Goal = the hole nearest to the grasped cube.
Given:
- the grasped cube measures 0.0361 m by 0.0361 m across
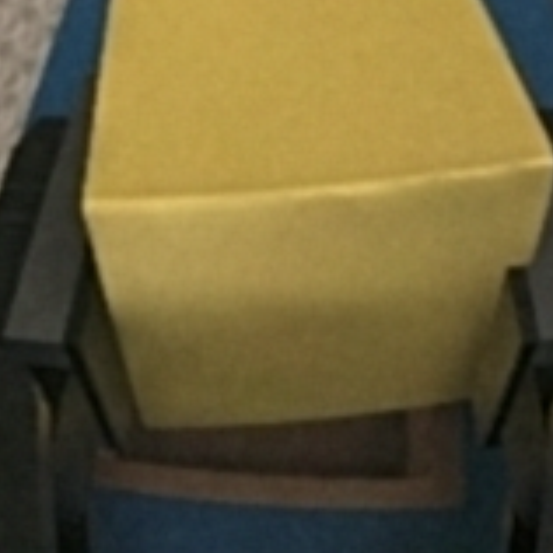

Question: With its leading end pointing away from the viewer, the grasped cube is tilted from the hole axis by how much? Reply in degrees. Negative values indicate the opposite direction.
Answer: -7

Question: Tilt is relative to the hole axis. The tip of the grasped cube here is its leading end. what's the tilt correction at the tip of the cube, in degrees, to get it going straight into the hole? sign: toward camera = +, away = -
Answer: -7°

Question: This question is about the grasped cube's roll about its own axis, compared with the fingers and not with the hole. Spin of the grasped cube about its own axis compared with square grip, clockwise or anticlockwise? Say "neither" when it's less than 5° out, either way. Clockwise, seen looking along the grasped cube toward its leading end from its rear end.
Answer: anticlockwise

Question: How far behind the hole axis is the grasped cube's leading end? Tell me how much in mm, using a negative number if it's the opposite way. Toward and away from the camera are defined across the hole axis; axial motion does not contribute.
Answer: 3.1

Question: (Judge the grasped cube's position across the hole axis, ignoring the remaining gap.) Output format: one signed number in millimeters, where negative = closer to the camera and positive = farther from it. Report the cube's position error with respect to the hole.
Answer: 3.1

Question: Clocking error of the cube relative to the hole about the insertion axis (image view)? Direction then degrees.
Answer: CCW 8 deg

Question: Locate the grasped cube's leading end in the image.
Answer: (304, 288)

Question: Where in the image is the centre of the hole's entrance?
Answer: (274, 333)

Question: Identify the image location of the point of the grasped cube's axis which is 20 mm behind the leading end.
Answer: (303, 171)

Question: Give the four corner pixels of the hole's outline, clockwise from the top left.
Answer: (145, 199), (420, 216), (431, 478), (95, 456)

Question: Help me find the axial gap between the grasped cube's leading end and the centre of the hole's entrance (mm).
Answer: 6.8

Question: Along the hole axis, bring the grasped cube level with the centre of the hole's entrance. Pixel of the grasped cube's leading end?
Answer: (300, 313)

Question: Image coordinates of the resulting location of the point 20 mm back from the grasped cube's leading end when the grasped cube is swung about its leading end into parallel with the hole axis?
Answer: (317, 192)

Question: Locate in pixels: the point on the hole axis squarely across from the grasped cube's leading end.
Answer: (277, 308)
